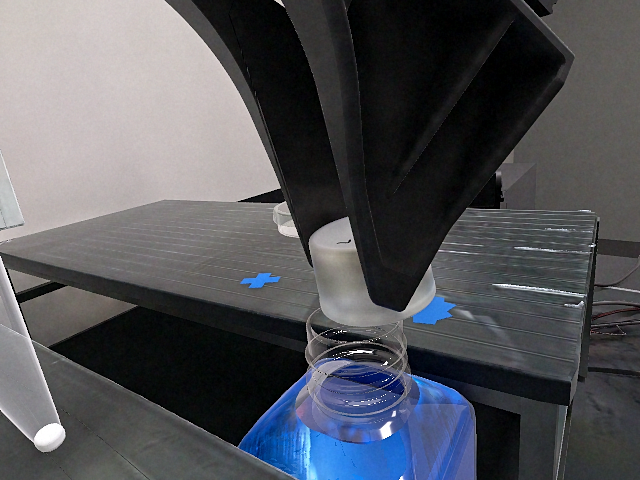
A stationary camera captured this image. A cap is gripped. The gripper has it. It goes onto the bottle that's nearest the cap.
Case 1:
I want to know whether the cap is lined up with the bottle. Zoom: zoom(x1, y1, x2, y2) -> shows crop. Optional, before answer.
zoom(250, 180, 490, 420)
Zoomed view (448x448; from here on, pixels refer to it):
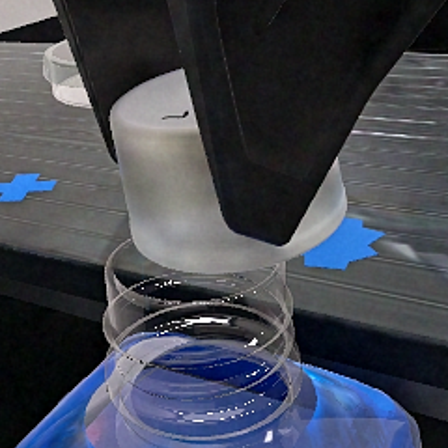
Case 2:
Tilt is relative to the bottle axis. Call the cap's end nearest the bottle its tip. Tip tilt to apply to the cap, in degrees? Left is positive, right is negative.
+6°
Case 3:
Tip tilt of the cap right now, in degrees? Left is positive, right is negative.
-6°
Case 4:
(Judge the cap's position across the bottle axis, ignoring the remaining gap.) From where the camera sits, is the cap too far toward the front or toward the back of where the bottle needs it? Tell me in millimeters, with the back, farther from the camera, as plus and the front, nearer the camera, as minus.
+4.5 mm
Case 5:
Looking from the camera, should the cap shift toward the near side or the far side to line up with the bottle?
Near side
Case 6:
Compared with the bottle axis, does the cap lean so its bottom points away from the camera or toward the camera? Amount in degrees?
away, 3°
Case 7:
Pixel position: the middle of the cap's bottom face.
(237, 215)
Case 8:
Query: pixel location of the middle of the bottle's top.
(193, 257)
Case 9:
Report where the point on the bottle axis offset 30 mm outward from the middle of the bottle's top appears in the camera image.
(178, 105)
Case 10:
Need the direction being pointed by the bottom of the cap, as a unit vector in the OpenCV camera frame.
[0.21, 0.92, 0.32]
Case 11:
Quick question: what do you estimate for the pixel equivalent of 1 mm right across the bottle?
5.3
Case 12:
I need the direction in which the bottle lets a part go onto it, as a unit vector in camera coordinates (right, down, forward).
[0.11, 0.95, 0.28]
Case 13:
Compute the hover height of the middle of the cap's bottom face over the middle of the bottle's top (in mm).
6.0 mm
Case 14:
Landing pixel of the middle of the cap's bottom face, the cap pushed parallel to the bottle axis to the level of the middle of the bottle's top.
(239, 243)
